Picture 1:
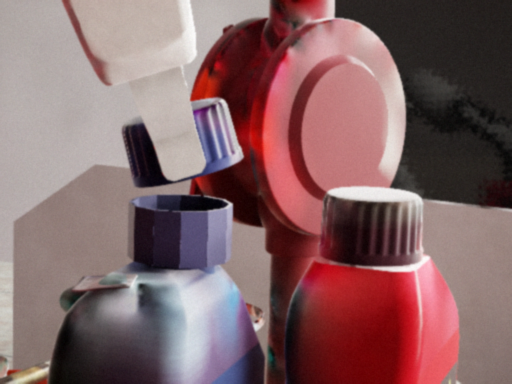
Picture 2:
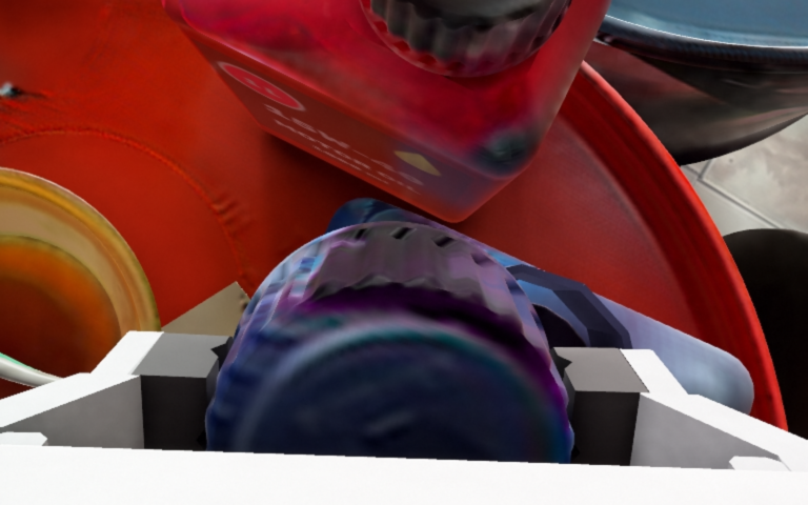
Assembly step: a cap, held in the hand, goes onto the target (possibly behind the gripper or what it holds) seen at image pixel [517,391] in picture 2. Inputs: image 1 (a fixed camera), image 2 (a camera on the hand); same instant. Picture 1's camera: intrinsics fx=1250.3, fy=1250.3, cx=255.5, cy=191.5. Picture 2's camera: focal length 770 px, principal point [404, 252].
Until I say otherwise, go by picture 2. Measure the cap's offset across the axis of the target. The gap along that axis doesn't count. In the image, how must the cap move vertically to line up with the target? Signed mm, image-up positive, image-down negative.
-4.0 mm
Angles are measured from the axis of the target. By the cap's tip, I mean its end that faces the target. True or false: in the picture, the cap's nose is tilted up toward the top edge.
True
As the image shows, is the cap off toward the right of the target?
No
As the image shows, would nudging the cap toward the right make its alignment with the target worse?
No
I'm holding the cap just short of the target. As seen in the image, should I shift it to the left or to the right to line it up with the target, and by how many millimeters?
To the right, 21.4 mm
